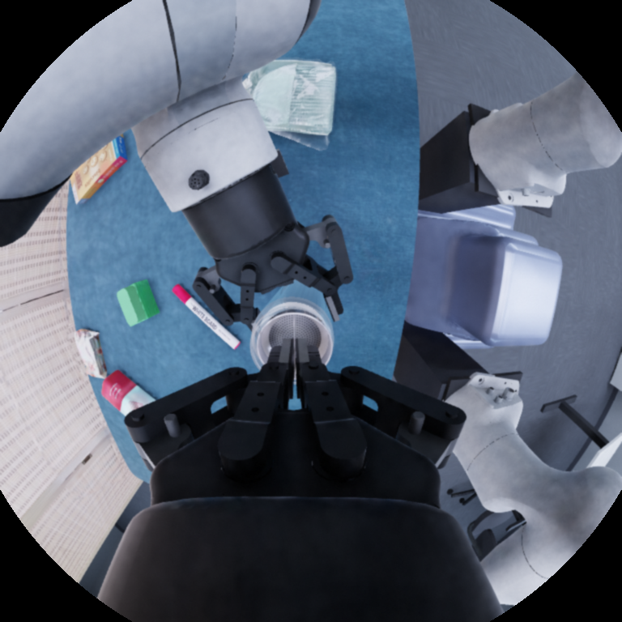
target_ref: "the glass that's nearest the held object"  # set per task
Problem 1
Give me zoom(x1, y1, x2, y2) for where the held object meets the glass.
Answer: zoom(200, 250, 390, 440)
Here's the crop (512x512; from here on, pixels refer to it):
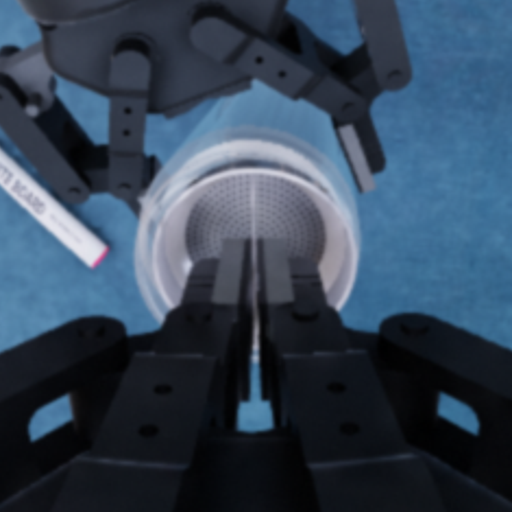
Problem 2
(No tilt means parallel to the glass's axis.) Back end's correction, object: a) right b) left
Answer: b
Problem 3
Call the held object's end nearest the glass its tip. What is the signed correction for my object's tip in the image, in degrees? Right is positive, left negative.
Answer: 5°
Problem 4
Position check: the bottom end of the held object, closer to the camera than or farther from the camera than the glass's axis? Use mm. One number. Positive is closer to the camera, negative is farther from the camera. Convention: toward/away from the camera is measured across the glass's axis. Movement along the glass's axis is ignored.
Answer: 13
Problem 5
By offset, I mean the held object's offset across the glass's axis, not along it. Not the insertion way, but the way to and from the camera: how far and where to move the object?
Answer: 13 mm farther from the camera
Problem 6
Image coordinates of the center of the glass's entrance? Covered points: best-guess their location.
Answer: [239, 272]
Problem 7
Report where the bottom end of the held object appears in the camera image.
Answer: [255, 239]
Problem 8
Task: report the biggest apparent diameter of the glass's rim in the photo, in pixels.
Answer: 196 px
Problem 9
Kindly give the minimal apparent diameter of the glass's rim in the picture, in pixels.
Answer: 174 px
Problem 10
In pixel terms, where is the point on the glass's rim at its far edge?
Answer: [218, 352]
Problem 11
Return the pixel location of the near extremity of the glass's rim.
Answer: [264, 181]
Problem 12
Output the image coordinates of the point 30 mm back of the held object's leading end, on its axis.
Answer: [252, 298]
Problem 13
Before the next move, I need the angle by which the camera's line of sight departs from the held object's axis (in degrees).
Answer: 26°
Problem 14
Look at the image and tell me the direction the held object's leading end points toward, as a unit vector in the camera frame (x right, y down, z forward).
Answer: [-0.04, -0.34, 0.94]
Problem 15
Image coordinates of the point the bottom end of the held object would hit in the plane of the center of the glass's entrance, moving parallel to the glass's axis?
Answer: [257, 231]
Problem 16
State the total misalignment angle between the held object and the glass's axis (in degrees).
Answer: 6°
